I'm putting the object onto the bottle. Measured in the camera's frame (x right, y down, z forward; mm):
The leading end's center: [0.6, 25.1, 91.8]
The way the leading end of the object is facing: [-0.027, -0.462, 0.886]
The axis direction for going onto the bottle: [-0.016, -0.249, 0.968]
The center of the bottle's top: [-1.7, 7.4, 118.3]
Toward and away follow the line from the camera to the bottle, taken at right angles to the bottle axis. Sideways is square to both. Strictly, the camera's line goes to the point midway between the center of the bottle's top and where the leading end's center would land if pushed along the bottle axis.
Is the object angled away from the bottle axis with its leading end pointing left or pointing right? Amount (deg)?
0 deg

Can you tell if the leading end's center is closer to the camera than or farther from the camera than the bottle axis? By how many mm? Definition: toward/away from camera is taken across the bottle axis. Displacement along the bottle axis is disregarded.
10.5 mm farther

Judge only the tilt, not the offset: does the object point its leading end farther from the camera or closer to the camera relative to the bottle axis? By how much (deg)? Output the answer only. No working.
13 deg closer

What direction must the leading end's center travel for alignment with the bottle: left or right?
left
